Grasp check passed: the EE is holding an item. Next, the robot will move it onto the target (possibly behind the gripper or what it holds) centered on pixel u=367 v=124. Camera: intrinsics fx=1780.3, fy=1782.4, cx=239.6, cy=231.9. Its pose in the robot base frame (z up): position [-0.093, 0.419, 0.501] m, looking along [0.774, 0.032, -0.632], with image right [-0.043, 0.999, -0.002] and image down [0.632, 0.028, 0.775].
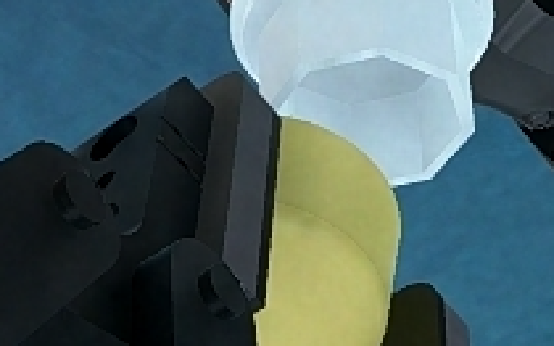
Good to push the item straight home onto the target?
No. Tilt the item's rear end 8° to the right and 12° further from the camera, pivoting on its leading end. Move the item 11.7 mm to the right and 9.2 mm nearer to the camera. Then slide it straight on.
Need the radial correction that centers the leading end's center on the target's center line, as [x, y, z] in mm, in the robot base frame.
[-10.4, 10.7, 0.0]
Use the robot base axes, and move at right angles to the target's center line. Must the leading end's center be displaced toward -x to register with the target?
yes
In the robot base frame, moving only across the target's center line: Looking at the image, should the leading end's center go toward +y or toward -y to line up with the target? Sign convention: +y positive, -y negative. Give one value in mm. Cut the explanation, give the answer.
10.7
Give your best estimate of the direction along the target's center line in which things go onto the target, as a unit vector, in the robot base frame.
[0.00, 0.00, -1.00]
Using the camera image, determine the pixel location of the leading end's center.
(272, 219)
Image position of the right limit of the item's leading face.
(400, 225)
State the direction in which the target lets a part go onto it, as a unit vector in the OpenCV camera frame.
[0.00, -0.77, 0.63]
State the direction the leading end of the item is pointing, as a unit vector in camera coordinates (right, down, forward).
[0.15, -0.62, 0.77]
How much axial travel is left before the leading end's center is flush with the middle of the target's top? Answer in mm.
6.4 mm
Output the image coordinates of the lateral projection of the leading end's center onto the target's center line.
(369, 165)
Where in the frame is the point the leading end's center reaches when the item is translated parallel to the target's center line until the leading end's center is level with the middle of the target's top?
(271, 178)
